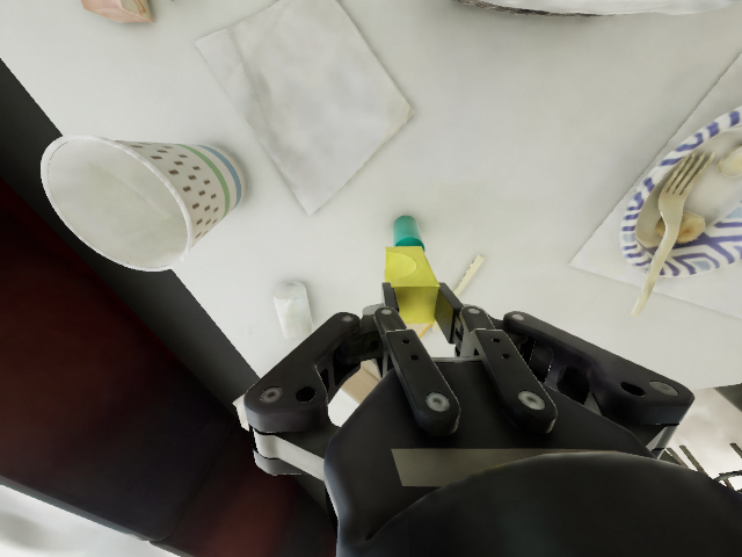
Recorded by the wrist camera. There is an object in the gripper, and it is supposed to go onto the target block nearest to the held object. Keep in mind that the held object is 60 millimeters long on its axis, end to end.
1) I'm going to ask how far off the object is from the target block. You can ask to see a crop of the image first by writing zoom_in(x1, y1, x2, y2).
zoom_in(320, 220, 440, 340)
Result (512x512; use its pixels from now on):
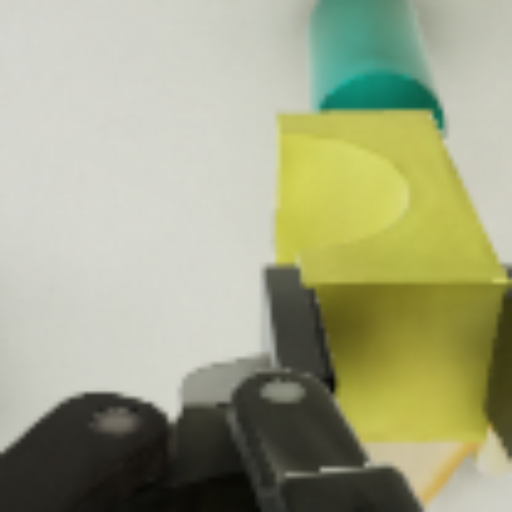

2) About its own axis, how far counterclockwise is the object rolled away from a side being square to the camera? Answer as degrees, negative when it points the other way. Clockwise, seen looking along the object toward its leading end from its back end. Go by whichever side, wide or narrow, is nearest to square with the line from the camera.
-17

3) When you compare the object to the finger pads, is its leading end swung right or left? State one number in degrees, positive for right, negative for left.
+1

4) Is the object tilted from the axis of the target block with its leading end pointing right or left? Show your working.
Leading end at [348, 180]
50 mm back along its center line: [388, 327]
If it were straight, that would be at [366, 333]
The difference has a component of 22.7 px right
At about 6.46 px/mm, that's 22.7 / 6.46 = 3.5 mm
Its back end leans asin(3.5 / 50) = 4° that way, so its leading end points left
So: Left
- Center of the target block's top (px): [378, 135]
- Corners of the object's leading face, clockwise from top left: [275, 111], [430, 109], [416, 244], [272, 246]
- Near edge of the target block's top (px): [369, 72]
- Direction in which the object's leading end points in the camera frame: [-0.02, -0.51, 0.86]
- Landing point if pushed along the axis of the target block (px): [343, 136]
